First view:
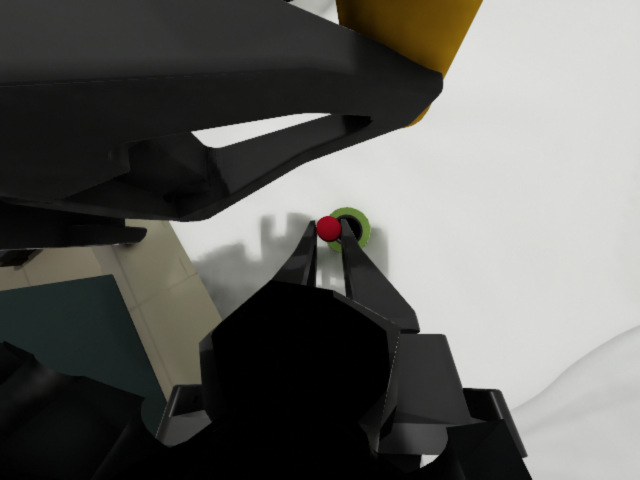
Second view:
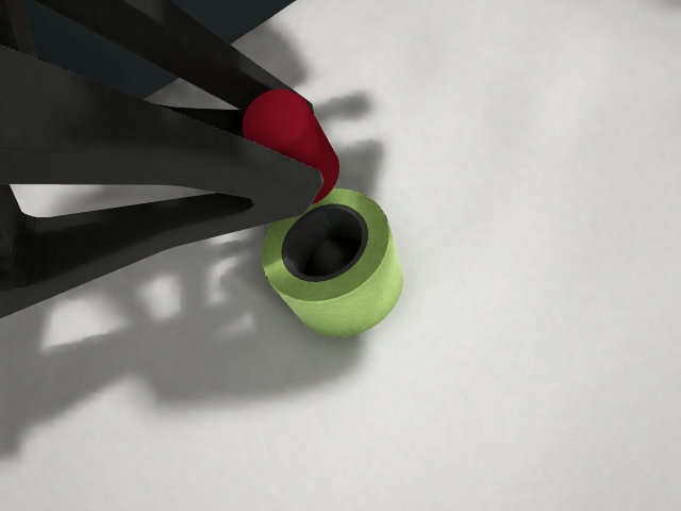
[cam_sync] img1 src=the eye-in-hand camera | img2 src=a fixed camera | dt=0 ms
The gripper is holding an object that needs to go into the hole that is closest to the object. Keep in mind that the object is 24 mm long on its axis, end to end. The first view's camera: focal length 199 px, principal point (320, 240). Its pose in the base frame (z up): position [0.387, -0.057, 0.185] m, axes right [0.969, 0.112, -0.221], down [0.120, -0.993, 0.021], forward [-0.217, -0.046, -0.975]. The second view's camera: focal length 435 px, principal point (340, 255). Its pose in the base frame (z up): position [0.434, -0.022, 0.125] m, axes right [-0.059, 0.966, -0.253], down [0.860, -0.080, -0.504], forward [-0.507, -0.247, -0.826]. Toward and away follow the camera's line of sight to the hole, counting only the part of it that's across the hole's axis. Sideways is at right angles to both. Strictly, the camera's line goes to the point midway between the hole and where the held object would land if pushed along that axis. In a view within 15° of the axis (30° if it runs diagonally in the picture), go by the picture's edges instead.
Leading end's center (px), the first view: (328, 229)
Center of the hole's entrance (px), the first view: (346, 230)
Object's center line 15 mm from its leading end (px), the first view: (330, 229)
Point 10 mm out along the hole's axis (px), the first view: (345, 230)
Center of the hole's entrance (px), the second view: (323, 240)
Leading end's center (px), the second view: (307, 174)
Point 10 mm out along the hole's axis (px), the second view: (311, 219)
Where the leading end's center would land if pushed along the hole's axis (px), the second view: (323, 208)
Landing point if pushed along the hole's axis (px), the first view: (332, 230)

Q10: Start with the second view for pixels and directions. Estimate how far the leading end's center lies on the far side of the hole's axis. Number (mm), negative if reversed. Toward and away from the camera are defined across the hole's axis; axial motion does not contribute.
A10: +10.4

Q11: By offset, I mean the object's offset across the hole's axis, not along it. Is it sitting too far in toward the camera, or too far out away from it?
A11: Too far out away from it

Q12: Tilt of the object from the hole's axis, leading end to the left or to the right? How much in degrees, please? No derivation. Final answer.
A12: Right, 6 degrees

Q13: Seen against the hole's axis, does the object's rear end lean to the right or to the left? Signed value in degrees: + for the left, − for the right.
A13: +6

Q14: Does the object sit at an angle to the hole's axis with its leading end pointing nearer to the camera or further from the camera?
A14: Further
